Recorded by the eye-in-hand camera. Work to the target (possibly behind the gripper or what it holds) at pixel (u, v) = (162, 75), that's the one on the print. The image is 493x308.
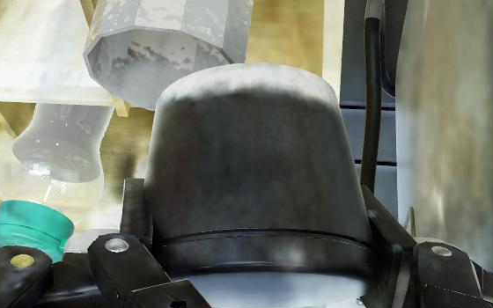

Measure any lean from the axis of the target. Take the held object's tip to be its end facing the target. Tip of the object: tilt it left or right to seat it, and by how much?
Right by 8.7°
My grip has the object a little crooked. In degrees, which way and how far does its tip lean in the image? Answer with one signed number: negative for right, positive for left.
8.7°
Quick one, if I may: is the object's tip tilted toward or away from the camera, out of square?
Toward
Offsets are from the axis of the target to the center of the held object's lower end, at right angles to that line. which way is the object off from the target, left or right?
right
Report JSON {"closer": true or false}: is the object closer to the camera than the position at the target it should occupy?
{"closer": true}
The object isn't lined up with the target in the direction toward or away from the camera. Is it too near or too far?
Too near
